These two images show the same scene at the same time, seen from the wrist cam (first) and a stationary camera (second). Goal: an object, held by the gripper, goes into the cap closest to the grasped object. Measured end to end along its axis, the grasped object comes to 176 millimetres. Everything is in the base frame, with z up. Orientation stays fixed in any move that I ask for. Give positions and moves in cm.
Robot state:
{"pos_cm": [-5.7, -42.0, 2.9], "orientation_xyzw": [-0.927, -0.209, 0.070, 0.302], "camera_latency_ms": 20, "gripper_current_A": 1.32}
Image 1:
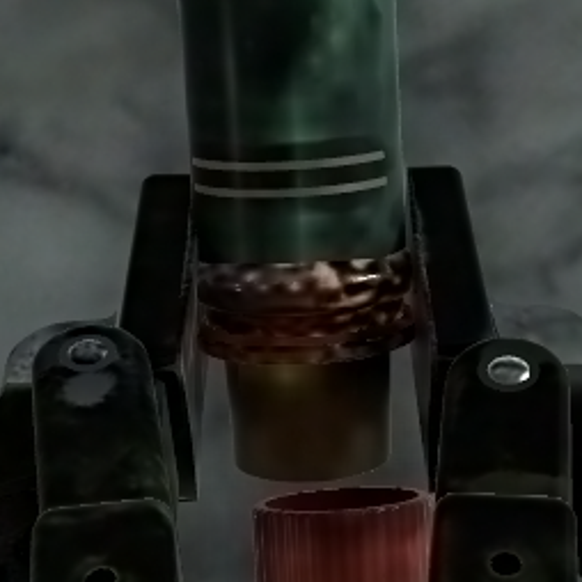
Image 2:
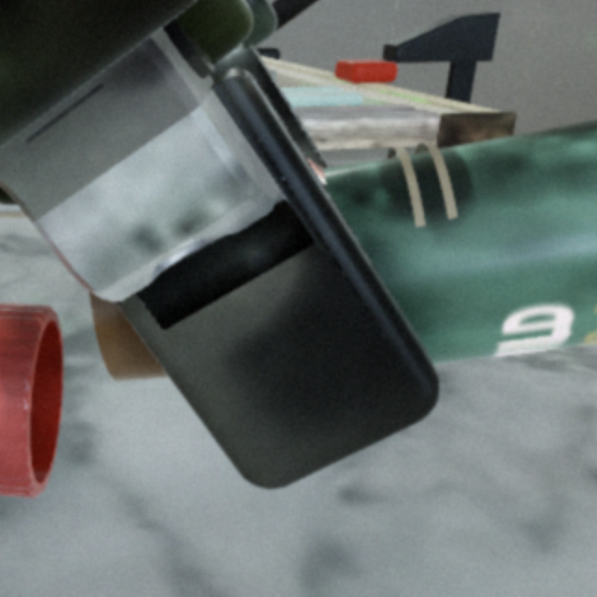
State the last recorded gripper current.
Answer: 1.32 A
